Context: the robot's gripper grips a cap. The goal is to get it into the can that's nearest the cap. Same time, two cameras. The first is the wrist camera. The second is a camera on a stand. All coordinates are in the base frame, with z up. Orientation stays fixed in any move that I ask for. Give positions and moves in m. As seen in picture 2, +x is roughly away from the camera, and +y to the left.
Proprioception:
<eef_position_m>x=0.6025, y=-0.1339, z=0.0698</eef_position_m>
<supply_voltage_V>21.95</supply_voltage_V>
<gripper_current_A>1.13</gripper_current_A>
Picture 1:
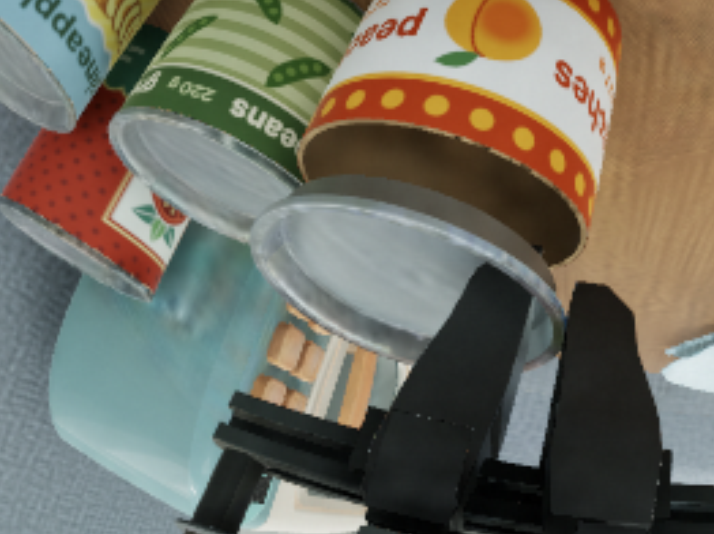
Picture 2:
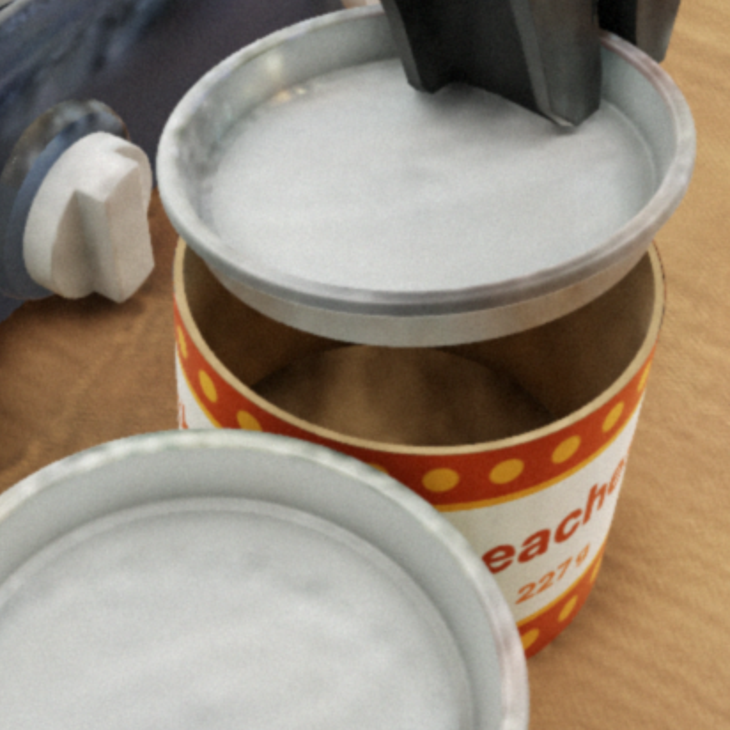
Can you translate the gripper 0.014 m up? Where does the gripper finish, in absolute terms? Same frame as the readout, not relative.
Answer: x=0.6025, y=-0.1339, z=0.0838
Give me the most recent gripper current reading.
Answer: 1.13 A
